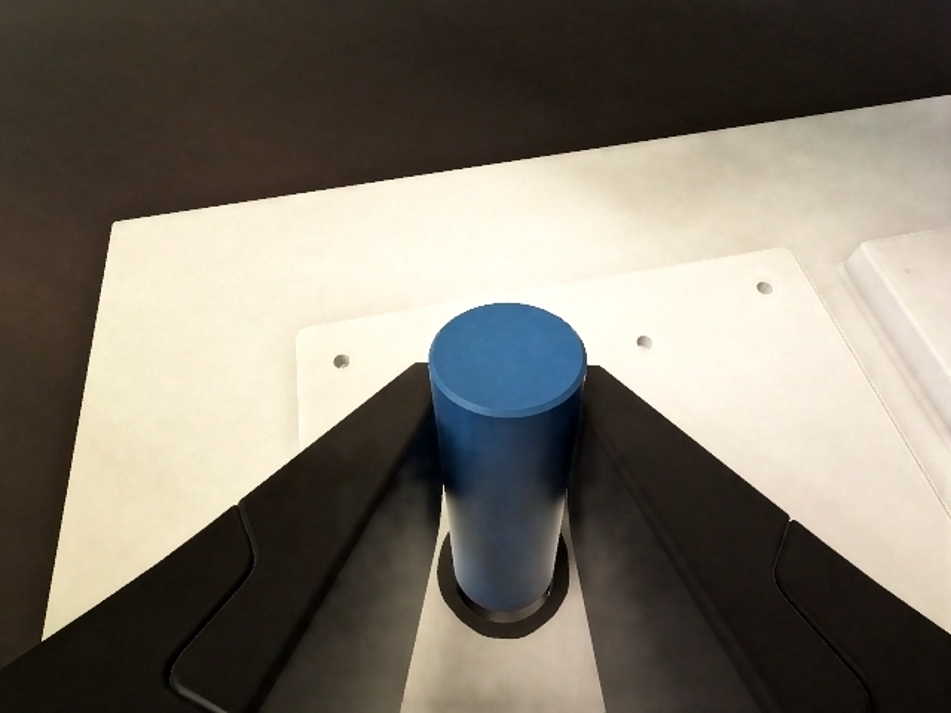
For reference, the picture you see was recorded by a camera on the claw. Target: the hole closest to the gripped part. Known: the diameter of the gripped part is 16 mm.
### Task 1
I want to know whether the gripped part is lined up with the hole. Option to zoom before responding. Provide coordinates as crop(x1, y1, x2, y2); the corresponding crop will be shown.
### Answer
crop(300, 283, 730, 713)
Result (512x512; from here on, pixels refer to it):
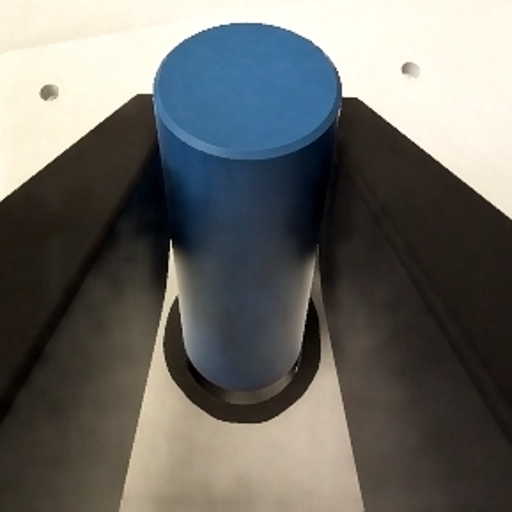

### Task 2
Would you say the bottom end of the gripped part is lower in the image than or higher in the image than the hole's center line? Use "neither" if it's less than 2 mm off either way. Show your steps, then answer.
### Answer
Bottom at (242,332), hole at (242,337)
Gap along the axis ≈ 3.0 mm
Pushed straight in, it lands at (242,336)
Its miss has a component of 1.0 px toward the top of the picture
Scale that way ≈ 7.51 px/mm
Offset = 1.0 / 7.51 = 0.1 mm
Answer: neither

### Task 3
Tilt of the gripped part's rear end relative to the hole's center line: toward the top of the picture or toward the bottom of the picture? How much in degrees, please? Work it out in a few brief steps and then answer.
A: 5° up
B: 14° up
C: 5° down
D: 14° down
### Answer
Bottom at (242,332)
30 mm back along its center line: (244,207)
If it were straight, that would be at (247,275)
The difference has a component of 69.9 px toward the top of the picture
At about 9.66 px/mm, that's 69.9 / 9.66 = 7.2 mm
Its rear end leans asin(7.2 / 30) = 14° that way, so its bottom points toward the bottom of the picture
Answer: B
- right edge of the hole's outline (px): (304,337)
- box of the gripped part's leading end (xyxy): [183, 278, 301, 392]
